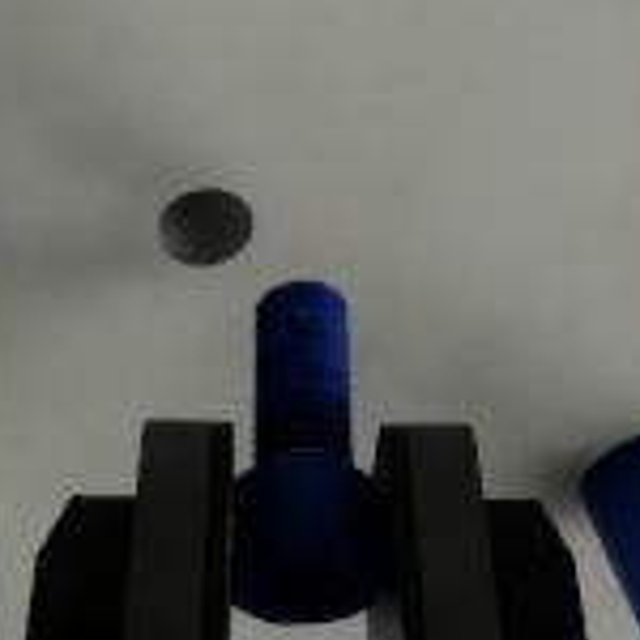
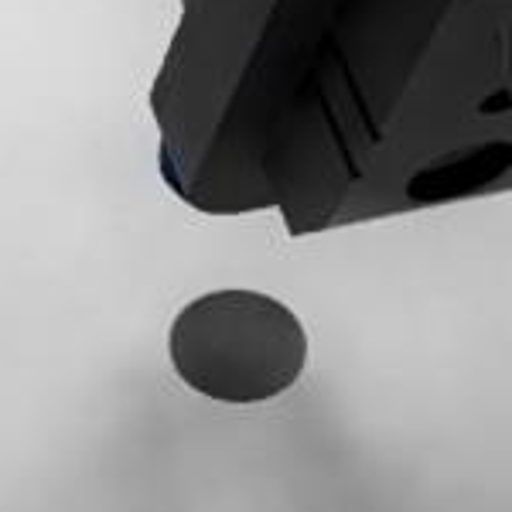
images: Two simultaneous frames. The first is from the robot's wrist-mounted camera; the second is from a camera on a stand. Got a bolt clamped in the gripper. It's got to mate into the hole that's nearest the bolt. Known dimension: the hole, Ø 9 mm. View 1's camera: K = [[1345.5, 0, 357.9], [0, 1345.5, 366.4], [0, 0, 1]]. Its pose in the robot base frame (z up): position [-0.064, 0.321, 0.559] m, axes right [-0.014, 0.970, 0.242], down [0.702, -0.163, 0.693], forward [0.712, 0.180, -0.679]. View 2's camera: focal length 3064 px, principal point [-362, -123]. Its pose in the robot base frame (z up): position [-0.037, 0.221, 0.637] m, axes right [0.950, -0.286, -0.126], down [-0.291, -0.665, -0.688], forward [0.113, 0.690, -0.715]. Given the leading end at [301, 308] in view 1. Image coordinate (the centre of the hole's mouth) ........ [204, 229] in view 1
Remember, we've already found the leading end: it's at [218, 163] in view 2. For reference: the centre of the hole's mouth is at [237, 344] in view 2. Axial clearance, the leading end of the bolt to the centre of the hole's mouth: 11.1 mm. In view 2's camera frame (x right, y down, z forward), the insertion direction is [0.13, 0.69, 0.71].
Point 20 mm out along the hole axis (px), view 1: [244, 379]
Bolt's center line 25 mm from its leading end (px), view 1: [304, 551]
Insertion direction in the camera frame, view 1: [-0.24, -0.69, 0.68]
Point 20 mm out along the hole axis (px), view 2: [242, 161]
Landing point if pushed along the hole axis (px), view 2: [217, 262]
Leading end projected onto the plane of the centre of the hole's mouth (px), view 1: [276, 231]

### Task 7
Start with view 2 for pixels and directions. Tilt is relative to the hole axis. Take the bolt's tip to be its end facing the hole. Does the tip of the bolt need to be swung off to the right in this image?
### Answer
Yes.

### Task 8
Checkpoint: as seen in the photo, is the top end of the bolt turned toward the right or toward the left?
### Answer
right

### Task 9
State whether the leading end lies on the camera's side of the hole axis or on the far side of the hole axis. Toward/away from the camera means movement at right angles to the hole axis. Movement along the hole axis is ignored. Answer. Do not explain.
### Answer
Far side

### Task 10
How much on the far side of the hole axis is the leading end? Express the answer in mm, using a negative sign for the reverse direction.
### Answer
6.8

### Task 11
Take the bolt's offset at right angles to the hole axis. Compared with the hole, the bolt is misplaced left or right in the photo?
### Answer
Left

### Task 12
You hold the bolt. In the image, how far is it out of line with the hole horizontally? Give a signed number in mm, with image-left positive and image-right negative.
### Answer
+1.5 mm

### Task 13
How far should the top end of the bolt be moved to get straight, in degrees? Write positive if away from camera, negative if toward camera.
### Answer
+8.2°
